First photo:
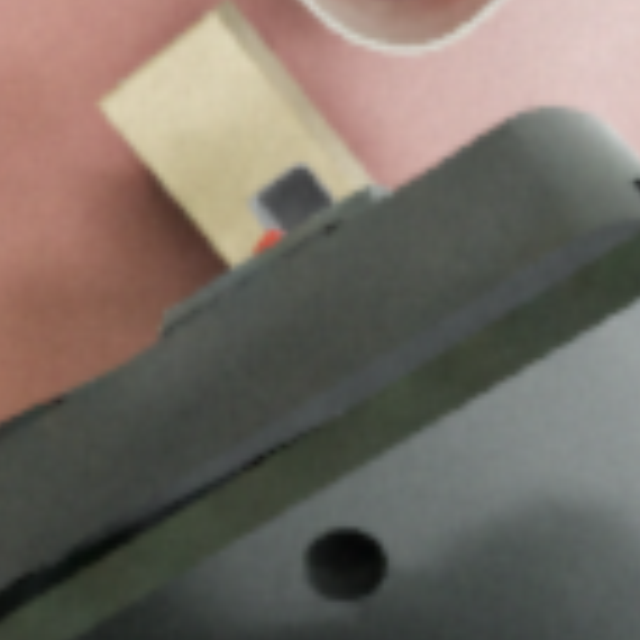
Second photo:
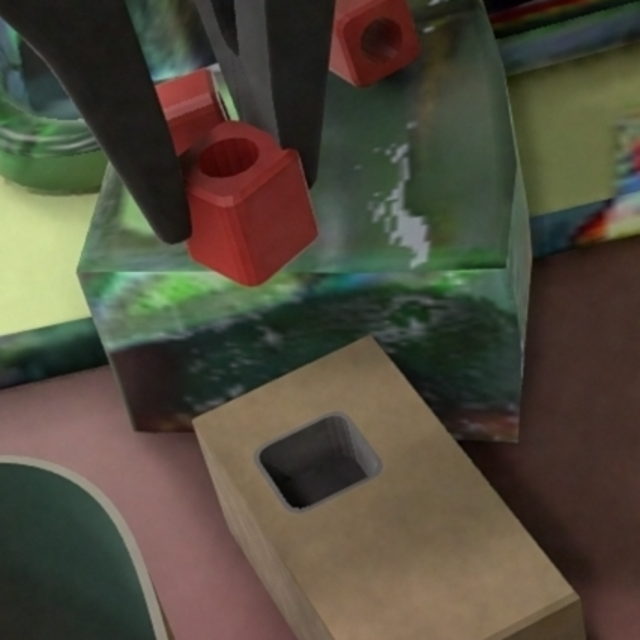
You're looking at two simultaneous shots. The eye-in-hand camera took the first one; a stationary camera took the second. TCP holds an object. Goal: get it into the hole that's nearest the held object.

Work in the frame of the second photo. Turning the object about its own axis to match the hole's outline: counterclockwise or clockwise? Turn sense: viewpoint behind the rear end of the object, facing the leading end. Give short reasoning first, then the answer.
Across its leading end, its midline runs from x=219, y=277 to x=291, y=218
Matched to the hole, that would run from x=209, y=269 to x=301, y=226
So it's rolled about 21° counterclockwise
Final answer: clockwise
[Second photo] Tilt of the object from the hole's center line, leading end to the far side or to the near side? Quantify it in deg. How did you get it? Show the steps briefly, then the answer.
If it were straight, the object would be seen about 50° from end-on
It's seen about 51° from end-on
Its rear end leans 51 - 50 = 1° to the far side, so its leading end points to the near side
Final answer: 1 degree to the near side
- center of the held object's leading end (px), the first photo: x=283, y=275
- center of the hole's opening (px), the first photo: x=296, y=209
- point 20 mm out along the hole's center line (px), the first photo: x=288, y=246
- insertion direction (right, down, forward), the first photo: [0.04, -0.25, 0.97]
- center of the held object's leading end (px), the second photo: x=255, y=247
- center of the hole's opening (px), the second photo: x=317, y=461
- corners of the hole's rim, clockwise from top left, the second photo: x=253, y=452, x=339, y=410, x=382, y=469, x=294, y=513
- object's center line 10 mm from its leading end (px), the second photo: x=233, y=173
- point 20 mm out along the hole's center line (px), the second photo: x=283, y=339
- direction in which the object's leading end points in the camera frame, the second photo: [0.17, 0.69, 0.70]
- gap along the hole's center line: 33.7 mm
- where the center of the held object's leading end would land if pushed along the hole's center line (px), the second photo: x=315, y=462
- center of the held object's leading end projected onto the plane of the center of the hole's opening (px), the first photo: x=297, y=208
